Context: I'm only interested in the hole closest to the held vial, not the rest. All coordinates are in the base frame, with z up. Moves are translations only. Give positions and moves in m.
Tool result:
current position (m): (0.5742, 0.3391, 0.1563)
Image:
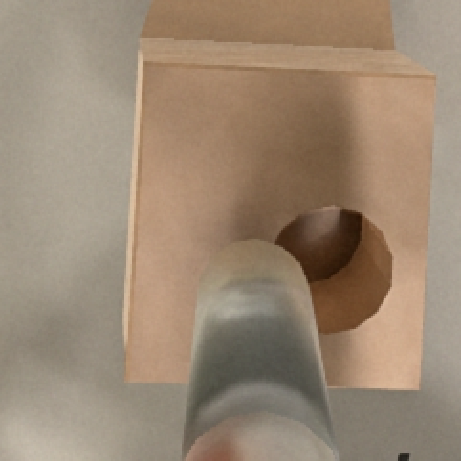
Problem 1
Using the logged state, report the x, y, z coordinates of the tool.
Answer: (0.5742, 0.3391, 0.1563)

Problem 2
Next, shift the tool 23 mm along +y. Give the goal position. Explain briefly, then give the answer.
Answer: Now at (0.5742, 0.3391, 0.1563)
Move by (0.0000, 0.0230, 0.0000)
x: 0.5742 + 0.0000 = 0.5742
y: 0.3391 + 0.0230 = 0.3621
z: 0.1563 + 0.0000 = 0.1563
Answer: (0.5742, 0.3621, 0.1563)
